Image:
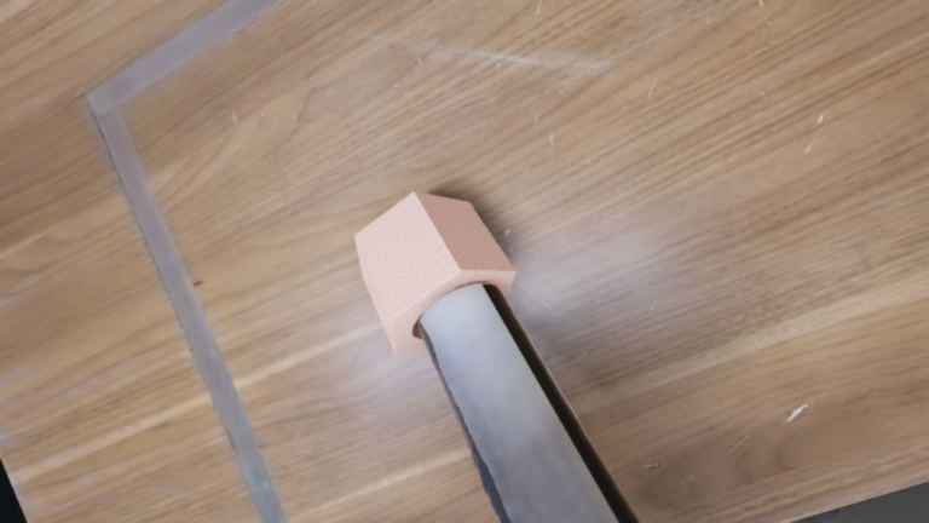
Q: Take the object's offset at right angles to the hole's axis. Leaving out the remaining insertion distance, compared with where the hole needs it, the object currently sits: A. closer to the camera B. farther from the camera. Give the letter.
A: A
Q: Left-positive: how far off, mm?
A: -3.6 mm
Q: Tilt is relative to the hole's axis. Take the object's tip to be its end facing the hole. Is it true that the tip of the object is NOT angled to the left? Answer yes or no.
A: yes
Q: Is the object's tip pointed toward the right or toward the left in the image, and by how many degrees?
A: Toward the right, 2°
